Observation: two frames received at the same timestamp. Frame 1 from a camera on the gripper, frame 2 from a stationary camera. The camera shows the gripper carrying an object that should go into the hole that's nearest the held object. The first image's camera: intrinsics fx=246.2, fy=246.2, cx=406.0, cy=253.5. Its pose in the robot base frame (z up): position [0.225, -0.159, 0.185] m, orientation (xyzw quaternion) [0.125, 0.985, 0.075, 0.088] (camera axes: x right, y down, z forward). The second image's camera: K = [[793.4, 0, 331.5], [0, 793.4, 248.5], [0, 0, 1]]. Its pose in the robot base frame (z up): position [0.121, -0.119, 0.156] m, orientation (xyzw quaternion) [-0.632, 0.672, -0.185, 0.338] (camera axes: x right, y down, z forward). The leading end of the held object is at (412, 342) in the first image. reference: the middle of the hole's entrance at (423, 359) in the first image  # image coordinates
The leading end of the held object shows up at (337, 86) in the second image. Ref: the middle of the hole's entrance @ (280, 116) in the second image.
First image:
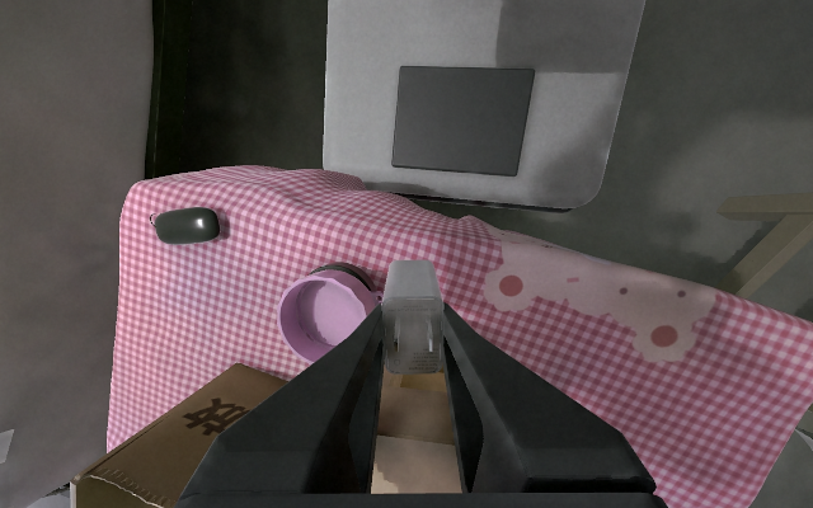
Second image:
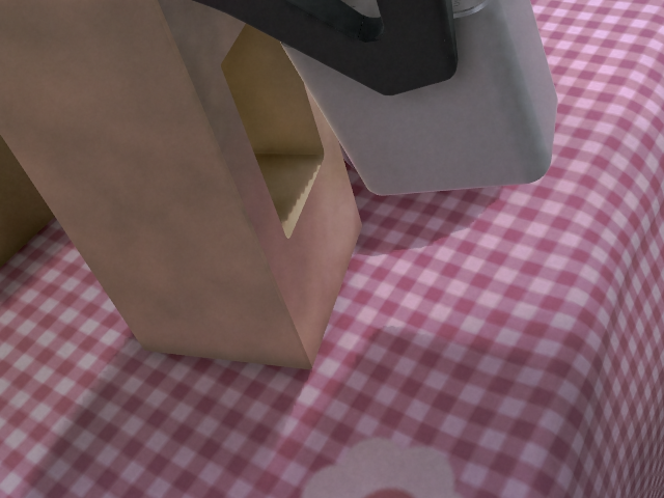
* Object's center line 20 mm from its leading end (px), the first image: (412, 310)
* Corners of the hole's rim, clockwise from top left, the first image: (404, 337), (448, 340), (450, 392), (388, 386)
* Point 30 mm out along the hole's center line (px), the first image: (423, 309)
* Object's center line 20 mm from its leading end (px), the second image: (428, 72)
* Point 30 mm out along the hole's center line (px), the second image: (418, 116)
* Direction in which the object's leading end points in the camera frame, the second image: [-0.89, 0.04, 0.46]
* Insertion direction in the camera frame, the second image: [-0.93, -0.06, 0.35]
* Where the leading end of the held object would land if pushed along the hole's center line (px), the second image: (283, 87)
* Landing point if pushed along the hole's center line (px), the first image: (412, 363)
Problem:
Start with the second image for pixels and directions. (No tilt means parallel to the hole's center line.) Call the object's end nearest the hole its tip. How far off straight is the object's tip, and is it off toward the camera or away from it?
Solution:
6°, away from the camera
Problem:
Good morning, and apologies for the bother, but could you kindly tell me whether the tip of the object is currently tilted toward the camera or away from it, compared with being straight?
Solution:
Away
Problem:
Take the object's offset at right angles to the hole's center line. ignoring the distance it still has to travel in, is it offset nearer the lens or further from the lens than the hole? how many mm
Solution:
further from the lens, 1.9 mm
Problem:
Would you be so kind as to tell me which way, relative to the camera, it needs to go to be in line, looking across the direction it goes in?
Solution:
Toward the camera
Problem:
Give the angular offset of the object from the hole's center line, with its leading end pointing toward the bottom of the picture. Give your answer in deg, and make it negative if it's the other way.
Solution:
7
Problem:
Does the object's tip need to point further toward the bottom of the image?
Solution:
No
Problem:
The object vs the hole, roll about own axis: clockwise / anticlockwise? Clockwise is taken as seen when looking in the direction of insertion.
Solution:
Anticlockwise
